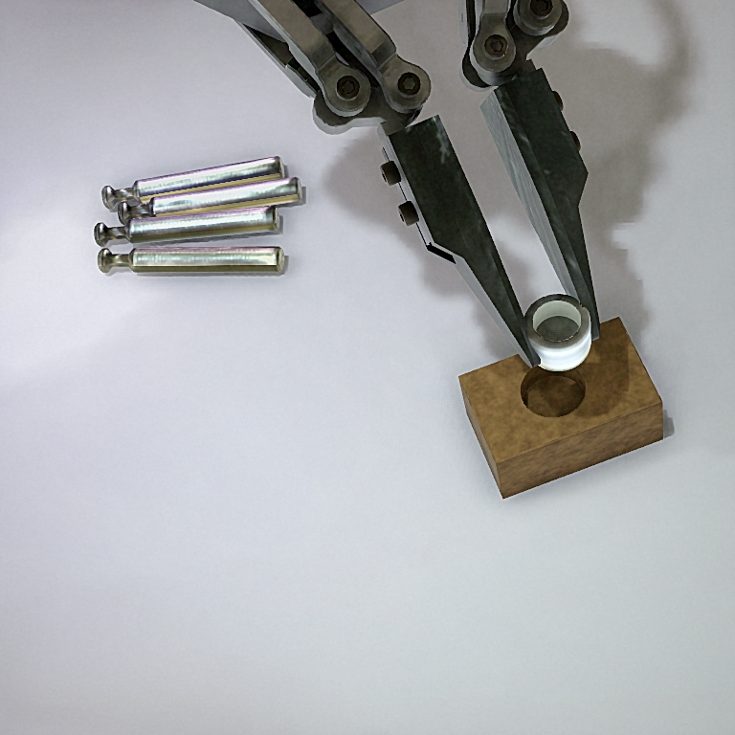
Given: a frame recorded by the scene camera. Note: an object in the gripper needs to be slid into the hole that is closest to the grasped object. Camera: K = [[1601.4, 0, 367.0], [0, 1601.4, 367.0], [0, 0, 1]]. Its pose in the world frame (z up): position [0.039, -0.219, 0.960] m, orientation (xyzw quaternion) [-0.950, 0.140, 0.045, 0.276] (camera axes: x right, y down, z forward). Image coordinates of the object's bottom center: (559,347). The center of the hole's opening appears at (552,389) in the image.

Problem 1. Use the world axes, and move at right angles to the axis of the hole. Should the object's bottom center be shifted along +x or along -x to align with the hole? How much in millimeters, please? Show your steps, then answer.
Move right ≈ -2.7 mm, along [0.98, -0.20, 0.00]
Move to the far side ≈ 4.8 mm, along [0.20, 0.98, 0.00]
x: -2.7 × 0.98 + 4.8 × 0.2 = -1.7 mm
Answer: -x, 1.7 mm
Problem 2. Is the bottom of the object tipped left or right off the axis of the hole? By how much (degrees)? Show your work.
Bottom at (559,347)
10 mm back along its center line: (557,324)
If it were straight, that would be at (556,324)
The difference has a component of 0.6 px right
At about 4.48 px/mm, that's 0.6 / 4.48 = 0.1 mm
Its upper end leans asin(0.1 / 10) = 1° that way, so its bottom points left
Answer: Left, 1 degree
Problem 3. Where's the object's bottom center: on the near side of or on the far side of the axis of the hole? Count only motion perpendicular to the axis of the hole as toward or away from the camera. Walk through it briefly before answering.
Bottom at (559,347), hole at (552,389)
Gap along the axis ≈ 26.7 mm
Pushed straight in, it lands at (565,404)
Its miss has a component of 16.9 px to the near side
Scale that way ≈ 3.54 px/mm
Offset = 16.9 / 3.54 = 4.8 mm
Answer: Near side
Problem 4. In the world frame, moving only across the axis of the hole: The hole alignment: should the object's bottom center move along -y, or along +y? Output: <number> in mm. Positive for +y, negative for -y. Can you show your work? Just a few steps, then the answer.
Move right ≈ -2.7 mm, along [0.98, -0.20, 0.00]
Move to the far side ≈ 4.8 mm, along [0.20, 0.98, 0.00]
y: -2.7 × -0.2 + 4.8 × 0.98 = 5.2 mm
Answer: 5.2
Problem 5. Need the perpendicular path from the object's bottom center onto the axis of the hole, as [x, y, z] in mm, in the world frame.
[-1.7, 5.2, 0.0]
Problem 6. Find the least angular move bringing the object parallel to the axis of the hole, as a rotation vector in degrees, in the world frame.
[-1, -1, 0]
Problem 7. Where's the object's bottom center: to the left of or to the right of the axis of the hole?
Right
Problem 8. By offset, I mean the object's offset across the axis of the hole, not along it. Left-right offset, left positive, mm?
-2.7 mm
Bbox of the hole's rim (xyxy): [520, 361, 585, 417]
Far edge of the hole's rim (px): (549,361)
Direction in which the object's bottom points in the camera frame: [0.15, 0.51, 0.85]
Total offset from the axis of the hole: 5.5 mm
